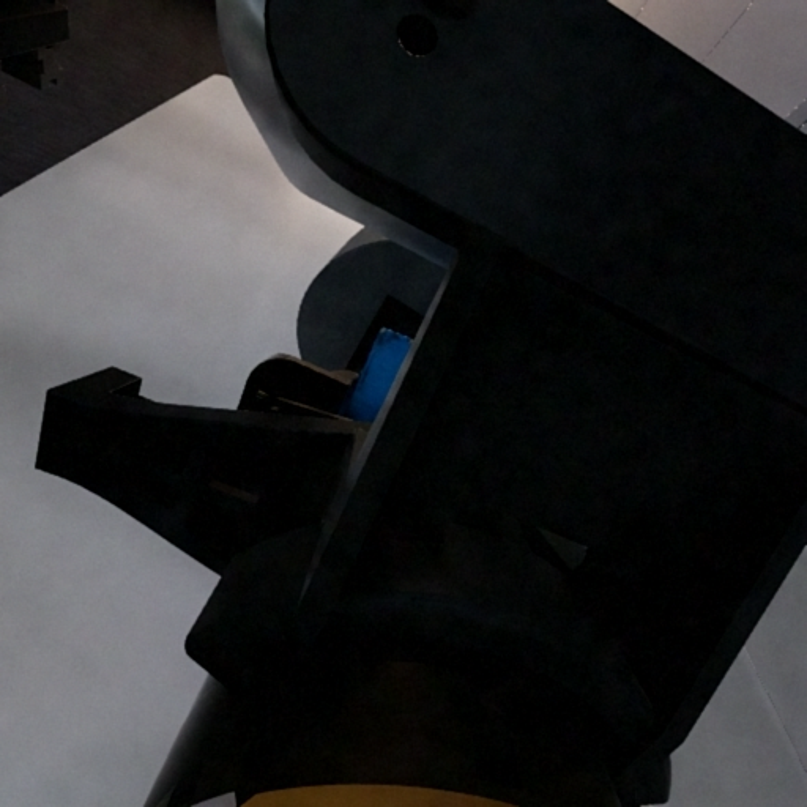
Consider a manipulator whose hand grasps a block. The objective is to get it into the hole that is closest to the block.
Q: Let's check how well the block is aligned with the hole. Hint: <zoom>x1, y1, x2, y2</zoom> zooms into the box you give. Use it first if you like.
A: <zoom>260, 160, 590, 490</zoom>
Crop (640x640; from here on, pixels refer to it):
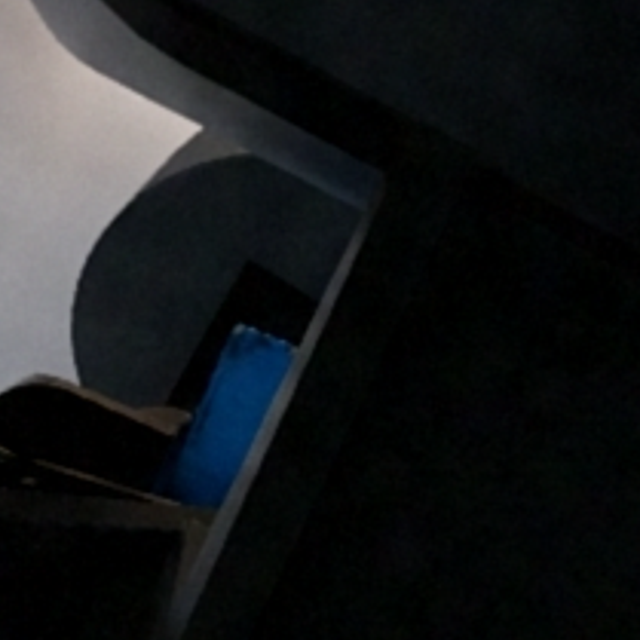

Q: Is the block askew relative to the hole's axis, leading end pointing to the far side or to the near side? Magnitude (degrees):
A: near side, 19°

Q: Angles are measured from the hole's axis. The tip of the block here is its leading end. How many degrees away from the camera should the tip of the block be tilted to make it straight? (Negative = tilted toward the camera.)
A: 19°

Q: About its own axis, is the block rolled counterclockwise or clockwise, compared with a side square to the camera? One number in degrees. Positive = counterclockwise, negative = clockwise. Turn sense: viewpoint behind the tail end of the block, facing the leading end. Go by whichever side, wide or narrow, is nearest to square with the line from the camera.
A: -10

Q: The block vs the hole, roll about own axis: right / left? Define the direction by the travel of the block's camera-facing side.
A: left

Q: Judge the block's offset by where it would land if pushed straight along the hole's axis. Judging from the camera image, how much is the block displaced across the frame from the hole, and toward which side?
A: 5 mm toward the right

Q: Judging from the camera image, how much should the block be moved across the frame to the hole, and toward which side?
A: 5 mm toward the left

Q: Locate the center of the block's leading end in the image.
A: (306, 419)

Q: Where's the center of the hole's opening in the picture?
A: (291, 393)

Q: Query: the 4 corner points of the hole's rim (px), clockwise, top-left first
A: (248, 258), (439, 375), (326, 500), (162, 408)

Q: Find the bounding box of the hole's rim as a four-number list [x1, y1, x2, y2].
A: [162, 258, 439, 500]

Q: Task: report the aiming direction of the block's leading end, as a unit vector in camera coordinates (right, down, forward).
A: [0.28, -0.83, 0.48]

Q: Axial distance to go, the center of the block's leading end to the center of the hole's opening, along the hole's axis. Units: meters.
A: 0.010 m

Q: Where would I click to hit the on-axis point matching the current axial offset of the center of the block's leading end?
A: (284, 416)
